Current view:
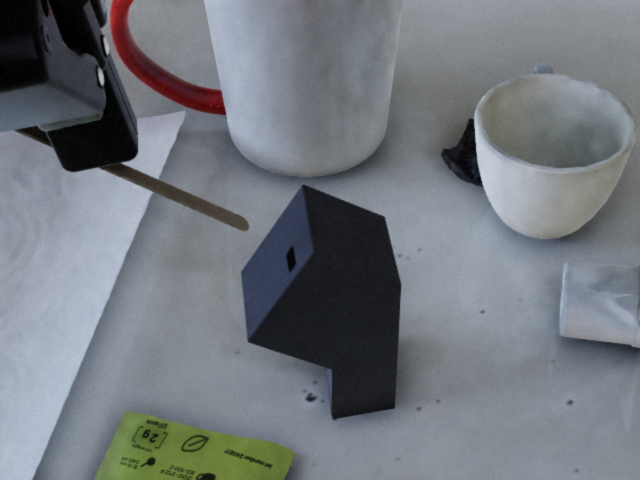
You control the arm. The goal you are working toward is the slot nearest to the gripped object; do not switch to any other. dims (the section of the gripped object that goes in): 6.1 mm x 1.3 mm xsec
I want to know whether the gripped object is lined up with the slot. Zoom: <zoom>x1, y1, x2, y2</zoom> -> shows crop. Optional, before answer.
<zoom>160, 120, 350, 310</zoom>
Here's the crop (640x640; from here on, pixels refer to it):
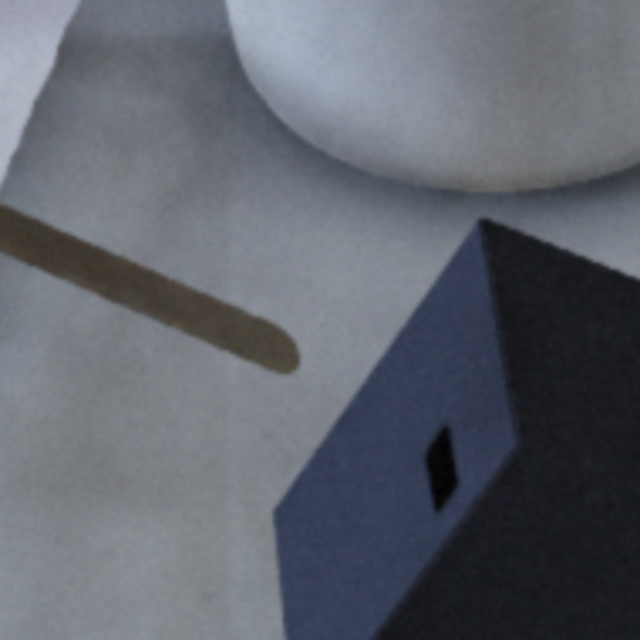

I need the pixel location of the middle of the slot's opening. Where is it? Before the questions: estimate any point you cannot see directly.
[441, 469]

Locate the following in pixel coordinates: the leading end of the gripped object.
[295, 357]

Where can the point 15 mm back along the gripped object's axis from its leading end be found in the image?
[167, 300]

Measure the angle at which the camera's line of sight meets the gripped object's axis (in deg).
59

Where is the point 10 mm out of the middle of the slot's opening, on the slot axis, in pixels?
[350, 436]

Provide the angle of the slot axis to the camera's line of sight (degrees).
67

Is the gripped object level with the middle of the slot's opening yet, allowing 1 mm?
No

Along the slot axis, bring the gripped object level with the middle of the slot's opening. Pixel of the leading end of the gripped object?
[460, 418]

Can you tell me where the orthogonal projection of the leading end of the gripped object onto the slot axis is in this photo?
[275, 408]

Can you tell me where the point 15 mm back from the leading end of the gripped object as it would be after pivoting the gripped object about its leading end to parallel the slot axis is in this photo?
[153, 304]

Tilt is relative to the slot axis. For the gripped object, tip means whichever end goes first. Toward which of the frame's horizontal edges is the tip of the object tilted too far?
Toward the bottom edge

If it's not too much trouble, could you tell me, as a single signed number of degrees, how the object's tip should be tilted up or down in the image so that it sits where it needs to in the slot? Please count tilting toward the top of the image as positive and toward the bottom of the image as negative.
+3°

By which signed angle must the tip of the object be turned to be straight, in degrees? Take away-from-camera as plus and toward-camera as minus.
-10°
